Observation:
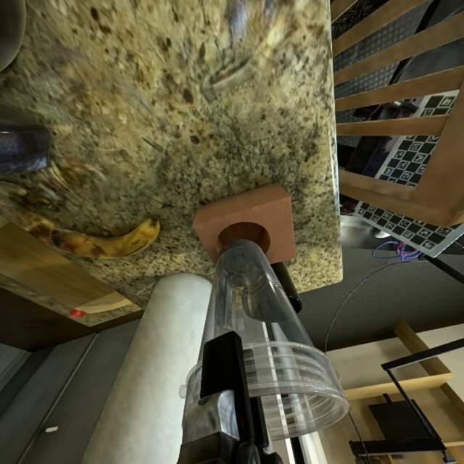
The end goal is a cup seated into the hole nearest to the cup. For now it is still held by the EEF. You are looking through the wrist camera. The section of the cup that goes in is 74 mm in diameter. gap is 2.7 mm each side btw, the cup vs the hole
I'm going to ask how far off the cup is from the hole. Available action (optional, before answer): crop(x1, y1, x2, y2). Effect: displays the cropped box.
crop(120, 170, 390, 440)
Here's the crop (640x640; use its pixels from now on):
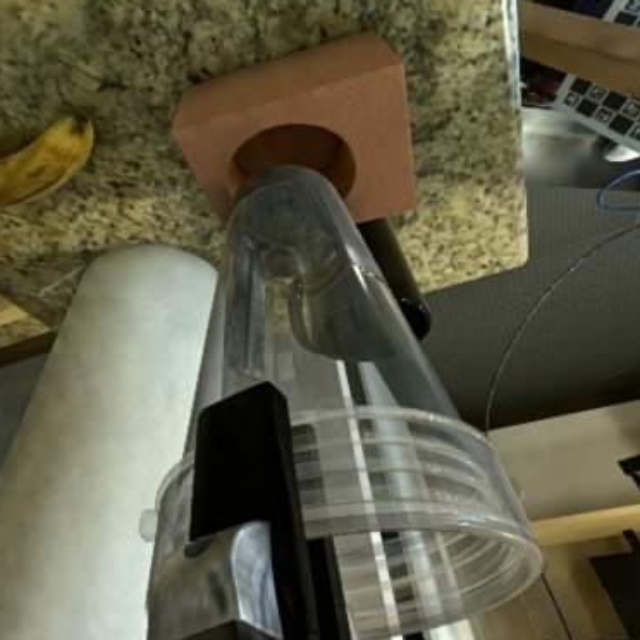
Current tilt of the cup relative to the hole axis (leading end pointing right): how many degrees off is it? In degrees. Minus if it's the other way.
-1
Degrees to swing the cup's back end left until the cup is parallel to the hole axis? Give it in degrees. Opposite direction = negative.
1
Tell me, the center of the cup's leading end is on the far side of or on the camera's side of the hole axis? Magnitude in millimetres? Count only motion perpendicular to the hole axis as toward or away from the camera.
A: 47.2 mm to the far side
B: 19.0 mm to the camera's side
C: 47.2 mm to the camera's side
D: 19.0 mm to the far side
D
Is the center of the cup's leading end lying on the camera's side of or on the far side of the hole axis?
far side
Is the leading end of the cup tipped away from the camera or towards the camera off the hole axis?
away
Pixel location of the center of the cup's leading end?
(284, 209)
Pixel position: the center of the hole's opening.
(291, 178)
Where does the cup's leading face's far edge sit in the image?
(290, 248)
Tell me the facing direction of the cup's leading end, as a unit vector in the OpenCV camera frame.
[-0.05, -0.48, 0.88]
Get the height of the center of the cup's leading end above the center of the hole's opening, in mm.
6.2
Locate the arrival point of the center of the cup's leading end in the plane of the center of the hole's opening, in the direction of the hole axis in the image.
(283, 202)
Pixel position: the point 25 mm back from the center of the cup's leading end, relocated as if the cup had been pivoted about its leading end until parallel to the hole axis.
(288, 240)
